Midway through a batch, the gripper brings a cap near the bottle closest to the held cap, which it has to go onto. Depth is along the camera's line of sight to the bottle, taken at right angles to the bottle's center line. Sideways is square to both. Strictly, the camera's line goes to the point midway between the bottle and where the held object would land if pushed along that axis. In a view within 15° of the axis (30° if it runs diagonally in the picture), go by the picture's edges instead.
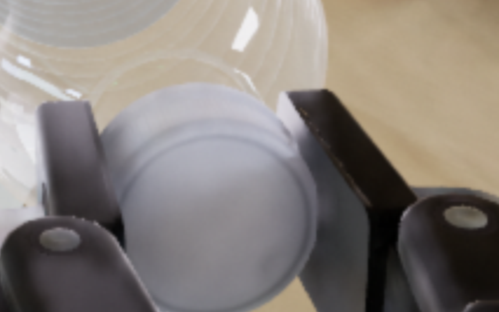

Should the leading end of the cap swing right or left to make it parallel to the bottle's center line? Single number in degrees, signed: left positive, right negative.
-0.6
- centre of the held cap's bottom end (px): (191, 186)
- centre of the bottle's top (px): (173, 145)
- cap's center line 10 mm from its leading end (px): (207, 220)
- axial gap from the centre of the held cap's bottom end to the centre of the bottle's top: 13.4 mm
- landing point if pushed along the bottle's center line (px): (173, 144)
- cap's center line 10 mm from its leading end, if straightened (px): (206, 221)
